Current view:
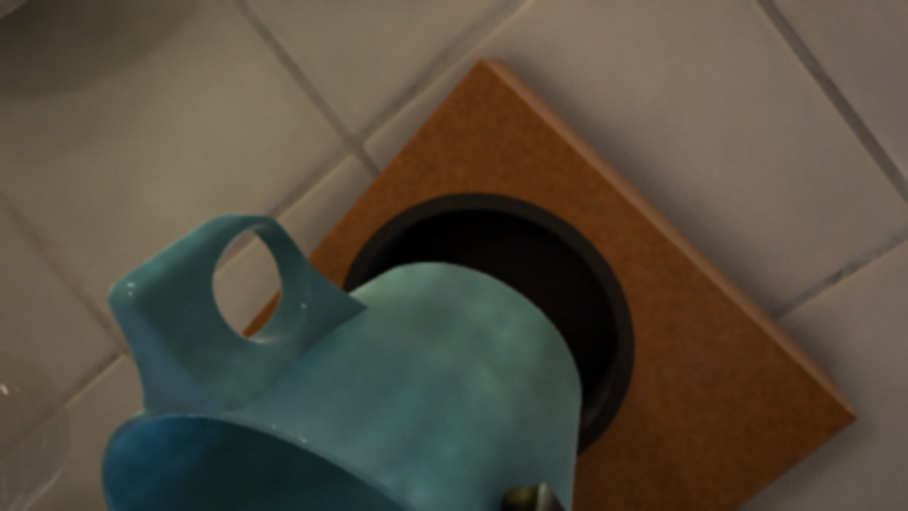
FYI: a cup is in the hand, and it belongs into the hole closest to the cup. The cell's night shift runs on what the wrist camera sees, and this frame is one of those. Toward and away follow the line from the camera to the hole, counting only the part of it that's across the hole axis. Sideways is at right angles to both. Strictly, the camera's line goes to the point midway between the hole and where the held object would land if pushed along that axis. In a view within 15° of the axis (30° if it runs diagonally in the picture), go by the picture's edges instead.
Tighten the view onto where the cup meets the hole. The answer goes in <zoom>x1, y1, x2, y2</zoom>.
<zoom>200, 21, 690, 511</zoom>
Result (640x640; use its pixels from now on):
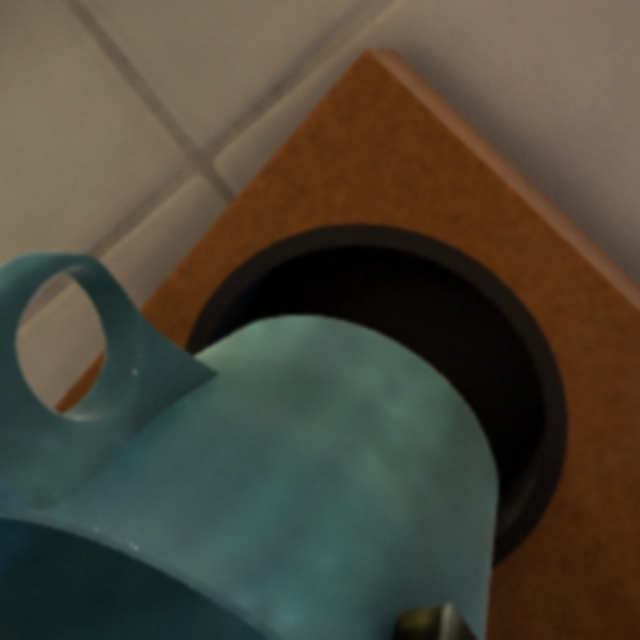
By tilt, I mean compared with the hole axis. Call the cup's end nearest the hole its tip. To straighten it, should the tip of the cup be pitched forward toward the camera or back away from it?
The tip should be pitched back away from the camera.
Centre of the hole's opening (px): [364, 419]
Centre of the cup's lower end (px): [346, 443]
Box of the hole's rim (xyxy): [197, 245, 545, 580]
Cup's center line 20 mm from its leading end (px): [301, 514]
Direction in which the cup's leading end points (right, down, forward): [0.41, -0.53, 0.74]
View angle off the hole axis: 23°
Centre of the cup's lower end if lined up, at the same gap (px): [349, 445]
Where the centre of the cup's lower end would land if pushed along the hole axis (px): [362, 418]
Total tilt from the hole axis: 23°
